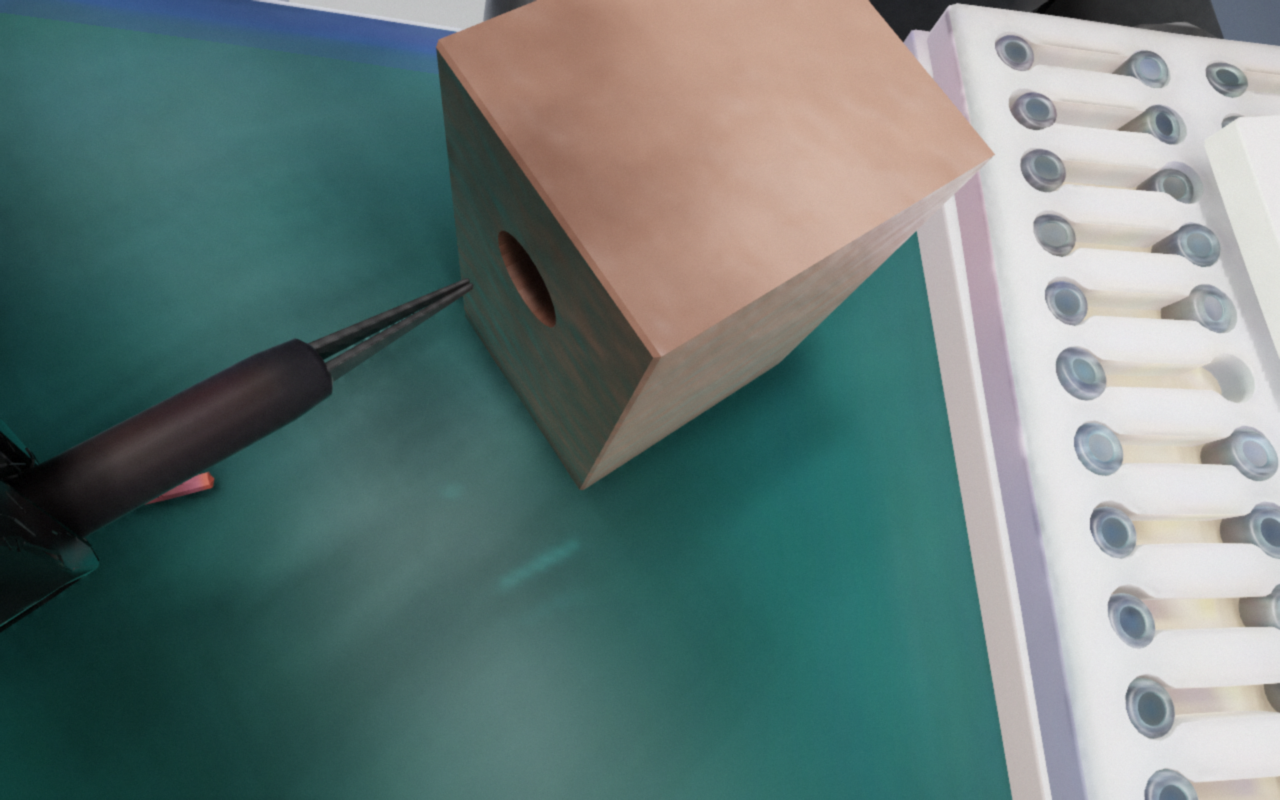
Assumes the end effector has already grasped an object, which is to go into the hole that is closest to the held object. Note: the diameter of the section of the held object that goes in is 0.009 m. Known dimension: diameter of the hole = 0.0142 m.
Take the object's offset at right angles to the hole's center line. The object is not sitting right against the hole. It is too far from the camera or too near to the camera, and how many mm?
Too far from the camera, by 4.6 mm.
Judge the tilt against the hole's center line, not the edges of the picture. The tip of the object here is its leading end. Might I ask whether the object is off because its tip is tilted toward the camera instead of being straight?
No
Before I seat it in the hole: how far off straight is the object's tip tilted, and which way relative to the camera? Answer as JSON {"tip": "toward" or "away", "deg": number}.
{"tip": "away", "deg": 9}
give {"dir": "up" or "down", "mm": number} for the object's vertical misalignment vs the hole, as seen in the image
{"dir": "up", "mm": 3.1}
